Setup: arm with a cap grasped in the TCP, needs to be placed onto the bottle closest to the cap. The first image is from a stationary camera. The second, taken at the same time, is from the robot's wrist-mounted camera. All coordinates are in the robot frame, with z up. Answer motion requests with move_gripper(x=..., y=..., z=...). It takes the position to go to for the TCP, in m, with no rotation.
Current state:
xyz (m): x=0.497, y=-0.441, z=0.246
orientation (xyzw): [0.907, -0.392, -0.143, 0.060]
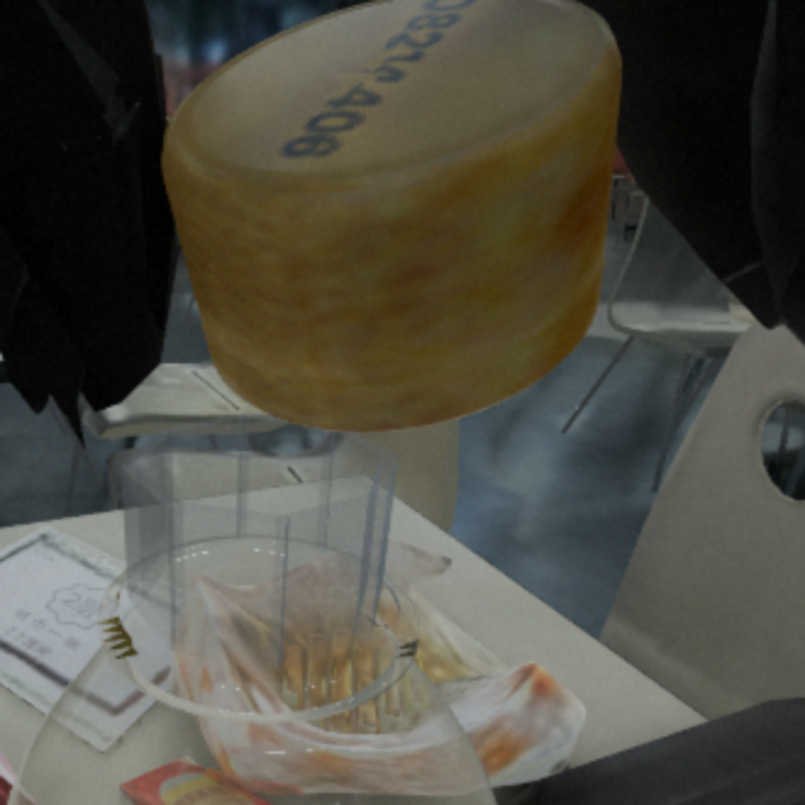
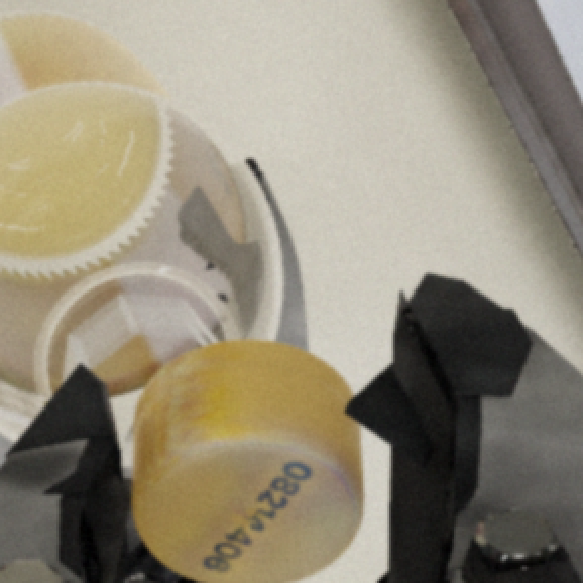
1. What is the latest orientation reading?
[0.907, -0.392, -0.143, 0.060]
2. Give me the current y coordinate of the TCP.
-0.441
